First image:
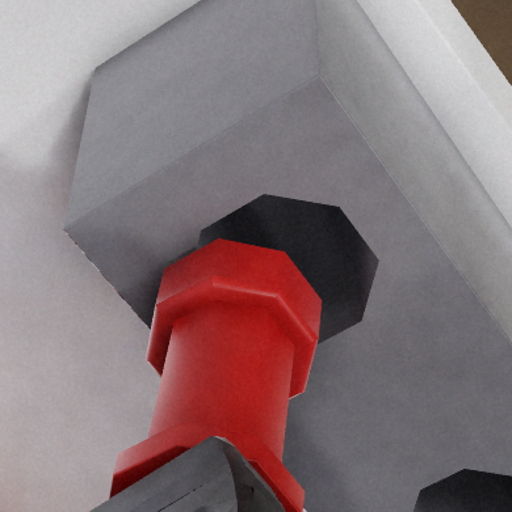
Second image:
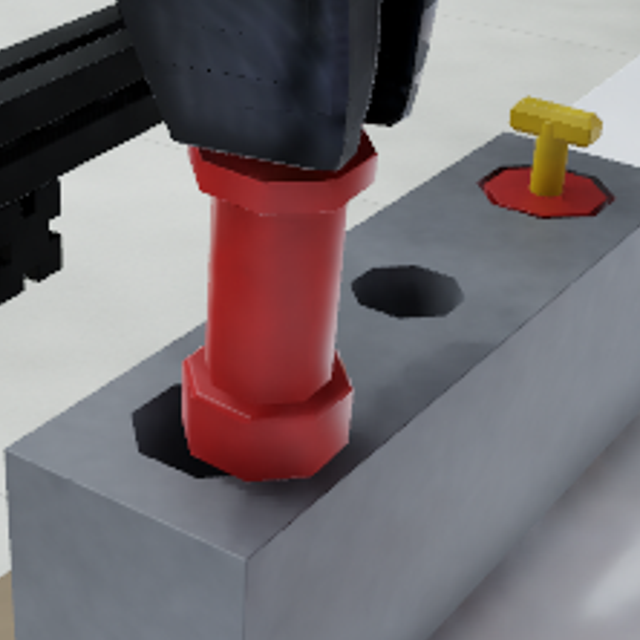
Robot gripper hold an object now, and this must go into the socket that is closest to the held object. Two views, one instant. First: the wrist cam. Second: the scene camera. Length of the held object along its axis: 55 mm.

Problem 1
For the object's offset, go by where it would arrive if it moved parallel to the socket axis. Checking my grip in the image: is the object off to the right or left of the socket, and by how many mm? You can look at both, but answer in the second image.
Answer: Right, 5.2 mm
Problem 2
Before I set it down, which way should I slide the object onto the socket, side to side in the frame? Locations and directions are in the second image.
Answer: Left
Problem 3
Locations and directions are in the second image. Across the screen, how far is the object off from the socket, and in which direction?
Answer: 5.2 mm to the right
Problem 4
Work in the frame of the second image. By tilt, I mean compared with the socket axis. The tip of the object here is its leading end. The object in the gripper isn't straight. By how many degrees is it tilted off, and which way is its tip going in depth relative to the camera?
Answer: 5°, tip away from the camera
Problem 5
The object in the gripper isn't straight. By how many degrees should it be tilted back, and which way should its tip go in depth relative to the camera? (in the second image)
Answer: 5°, tip toward the camera
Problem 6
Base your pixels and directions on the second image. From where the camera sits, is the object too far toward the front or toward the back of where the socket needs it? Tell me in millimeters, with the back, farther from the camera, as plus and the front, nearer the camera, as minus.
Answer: -3.7 mm
